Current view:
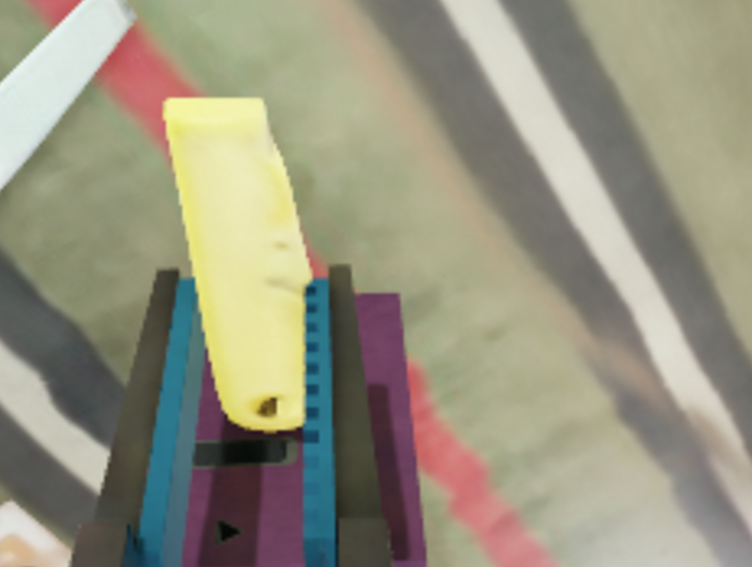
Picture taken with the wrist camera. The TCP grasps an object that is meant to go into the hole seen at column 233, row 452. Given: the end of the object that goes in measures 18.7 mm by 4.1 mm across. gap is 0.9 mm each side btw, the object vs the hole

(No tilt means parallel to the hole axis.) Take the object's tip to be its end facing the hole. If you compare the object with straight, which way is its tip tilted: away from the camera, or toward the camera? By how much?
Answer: Away from the camera, 19.6 degrees

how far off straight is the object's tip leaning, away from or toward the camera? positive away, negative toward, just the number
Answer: +19.6°

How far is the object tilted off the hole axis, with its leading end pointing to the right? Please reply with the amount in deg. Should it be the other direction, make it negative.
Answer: 2.1

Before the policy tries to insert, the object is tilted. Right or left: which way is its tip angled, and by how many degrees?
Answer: Right, 2.1 degrees

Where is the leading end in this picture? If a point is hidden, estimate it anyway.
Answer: (275, 423)

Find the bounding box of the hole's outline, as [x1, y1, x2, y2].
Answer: [179, 439, 287, 466]

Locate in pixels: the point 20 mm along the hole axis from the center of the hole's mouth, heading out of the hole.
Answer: (222, 372)

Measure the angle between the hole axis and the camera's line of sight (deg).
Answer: 45.3°

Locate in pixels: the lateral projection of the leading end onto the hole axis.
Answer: (230, 427)

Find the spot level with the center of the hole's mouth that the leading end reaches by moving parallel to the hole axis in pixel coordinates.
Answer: (278, 448)
